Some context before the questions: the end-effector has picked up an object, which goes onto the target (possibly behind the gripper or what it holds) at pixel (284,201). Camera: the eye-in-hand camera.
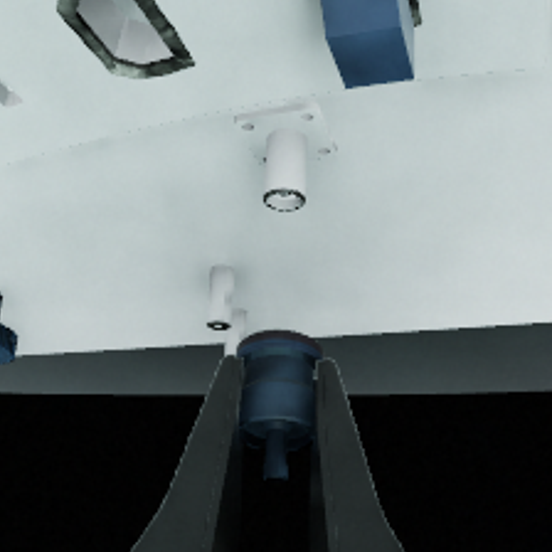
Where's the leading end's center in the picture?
(279, 351)
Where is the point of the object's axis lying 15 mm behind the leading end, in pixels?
(276, 438)
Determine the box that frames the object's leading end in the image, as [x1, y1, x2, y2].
[235, 327, 323, 373]
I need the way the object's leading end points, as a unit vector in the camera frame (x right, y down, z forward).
[0.01, -0.84, 0.55]
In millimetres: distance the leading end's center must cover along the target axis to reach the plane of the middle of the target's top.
33 mm
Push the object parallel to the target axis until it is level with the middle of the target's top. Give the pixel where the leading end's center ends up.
(287, 175)
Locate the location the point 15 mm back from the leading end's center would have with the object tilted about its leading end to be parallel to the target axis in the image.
(276, 444)
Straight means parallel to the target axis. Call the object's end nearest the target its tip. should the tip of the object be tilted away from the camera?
no
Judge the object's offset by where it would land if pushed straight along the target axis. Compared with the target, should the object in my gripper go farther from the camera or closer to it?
It should go farther from the camera.
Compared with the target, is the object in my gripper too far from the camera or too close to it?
It's too close to the camera.
